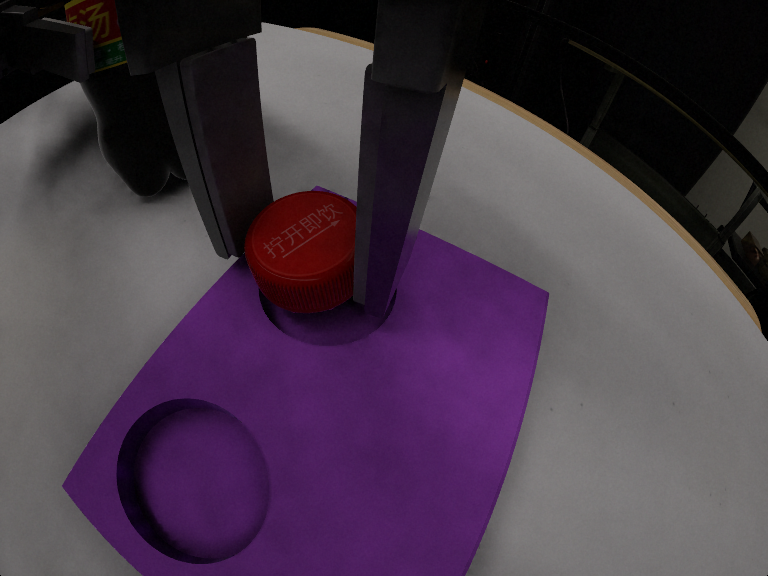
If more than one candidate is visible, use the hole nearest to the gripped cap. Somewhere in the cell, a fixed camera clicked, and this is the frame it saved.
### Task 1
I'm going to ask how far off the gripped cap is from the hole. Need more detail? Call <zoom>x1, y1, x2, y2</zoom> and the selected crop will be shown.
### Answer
<zoom>150, 160, 480, 490</zoom>
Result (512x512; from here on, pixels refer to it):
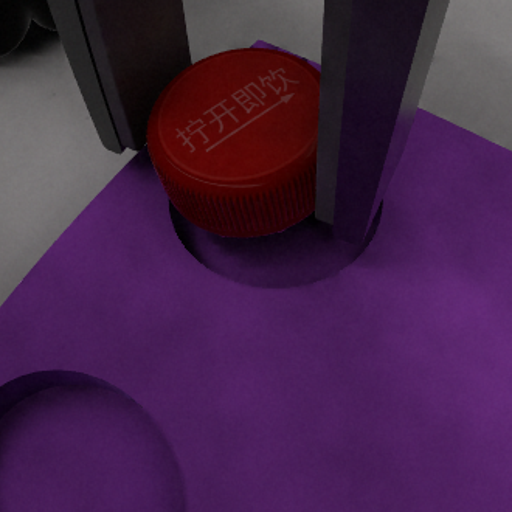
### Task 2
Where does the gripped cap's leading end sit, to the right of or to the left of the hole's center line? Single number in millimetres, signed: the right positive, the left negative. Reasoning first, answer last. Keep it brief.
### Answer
Bottom at x=250, y=158, hole at x=275, y=190
Gap along the axis ≈ 2.1 mm
Pushed straight in, it lands at x=250, y=166
Its miss has a component of 24.9 px to the left
Scale that way ≈ 5.99 px/mm
Offset = 24.9 / 5.99 = 4.2 mm
Answer: -4.2
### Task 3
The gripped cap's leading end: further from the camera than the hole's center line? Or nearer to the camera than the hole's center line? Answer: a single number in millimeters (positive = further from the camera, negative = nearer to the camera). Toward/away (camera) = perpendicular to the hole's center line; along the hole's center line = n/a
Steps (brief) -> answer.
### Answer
Bottom at x=250, y=158, hole at x=275, y=190
Gap along the axis ≈ 2.1 mm
Pushed straight in, it lands at x=250, y=166
Its miss has a component of 23.8 px further from the camera
Scale that way ≈ 4.76 px/mm
Offset = 23.8 / 4.76 = 5.0 mm
Answer: 5.0
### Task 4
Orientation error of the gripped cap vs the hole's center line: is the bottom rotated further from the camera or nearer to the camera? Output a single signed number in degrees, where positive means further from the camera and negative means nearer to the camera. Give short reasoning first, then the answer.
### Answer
Bottom at x=250, y=158
10 mm back along its center line: x=242, y=120
If it were straight, that would be at x=249, y=116
The difference has a component of 3.7 px nearer to the camera
At about 4.73 px/mm, that's 3.7 / 4.73 = 0.8 mm
Its tail end leans asin(0.8 / 10) = 5° that way, so its bottom points further from the camera
Answer: 5
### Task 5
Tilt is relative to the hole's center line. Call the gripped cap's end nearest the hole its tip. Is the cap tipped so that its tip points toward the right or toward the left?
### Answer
Its tip points toward the right.
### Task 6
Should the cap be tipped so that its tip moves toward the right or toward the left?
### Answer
Its tip should move toward the left.
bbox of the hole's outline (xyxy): [169, 113, 381, 288]
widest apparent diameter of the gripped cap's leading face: 178 px
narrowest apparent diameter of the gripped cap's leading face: 144 px
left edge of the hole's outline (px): x=168, y=191
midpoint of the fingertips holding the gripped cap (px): x=247, y=146
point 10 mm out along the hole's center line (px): x=276, y=149
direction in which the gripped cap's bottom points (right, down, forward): [-0.05, 0.51, 0.86]
